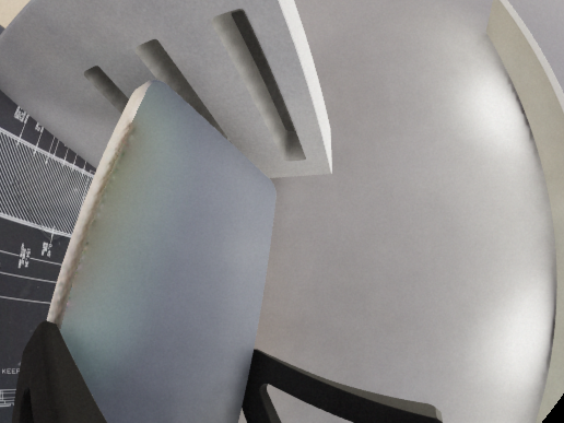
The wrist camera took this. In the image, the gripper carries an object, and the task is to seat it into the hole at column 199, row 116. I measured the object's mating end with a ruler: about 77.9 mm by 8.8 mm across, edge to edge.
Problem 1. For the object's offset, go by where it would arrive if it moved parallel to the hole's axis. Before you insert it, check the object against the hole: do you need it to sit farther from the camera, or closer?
Farther
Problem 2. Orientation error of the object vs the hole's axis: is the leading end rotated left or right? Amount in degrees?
right, 0.8°
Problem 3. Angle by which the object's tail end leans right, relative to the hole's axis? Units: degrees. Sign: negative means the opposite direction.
-0.8
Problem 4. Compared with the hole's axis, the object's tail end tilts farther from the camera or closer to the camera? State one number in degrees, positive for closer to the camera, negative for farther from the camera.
0.1
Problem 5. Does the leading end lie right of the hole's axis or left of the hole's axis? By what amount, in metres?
right, 0.0106 m
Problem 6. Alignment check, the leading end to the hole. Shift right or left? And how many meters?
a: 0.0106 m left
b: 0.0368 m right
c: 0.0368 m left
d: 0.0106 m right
a
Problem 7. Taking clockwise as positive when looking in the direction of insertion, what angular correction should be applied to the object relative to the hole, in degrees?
12.3°
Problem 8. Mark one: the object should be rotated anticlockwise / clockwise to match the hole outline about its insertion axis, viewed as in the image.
clockwise
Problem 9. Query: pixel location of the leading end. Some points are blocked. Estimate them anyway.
(220, 141)
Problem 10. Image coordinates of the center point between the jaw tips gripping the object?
(168, 357)
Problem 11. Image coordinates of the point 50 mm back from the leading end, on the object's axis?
(189, 273)
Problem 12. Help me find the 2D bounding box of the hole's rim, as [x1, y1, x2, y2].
[132, 37, 247, 166]
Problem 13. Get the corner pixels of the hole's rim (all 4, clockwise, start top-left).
(132, 48), (156, 37), (247, 165), (227, 166)
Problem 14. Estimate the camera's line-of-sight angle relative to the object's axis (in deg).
55.9°
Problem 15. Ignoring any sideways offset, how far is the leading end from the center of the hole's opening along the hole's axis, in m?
0.0123 m
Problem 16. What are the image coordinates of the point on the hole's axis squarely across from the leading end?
(192, 140)
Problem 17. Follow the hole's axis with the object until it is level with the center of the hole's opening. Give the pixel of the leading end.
(225, 117)
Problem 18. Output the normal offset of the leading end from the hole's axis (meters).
0.0113 m
